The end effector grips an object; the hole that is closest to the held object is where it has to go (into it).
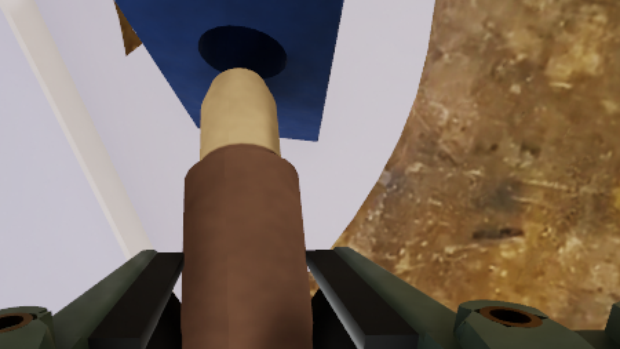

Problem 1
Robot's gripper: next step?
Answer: Swing the object's back end 10° left and 20° to the far side, pivoting on its leading end. Move the object 4 mm to the near side. Then push it straight in.
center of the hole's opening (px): (242, 55)
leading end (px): (237, 88)
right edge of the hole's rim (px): (286, 65)
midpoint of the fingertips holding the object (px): (245, 288)
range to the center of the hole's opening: 13.6 cm
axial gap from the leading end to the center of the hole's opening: 9 mm
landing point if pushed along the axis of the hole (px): (242, 61)
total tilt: 22°
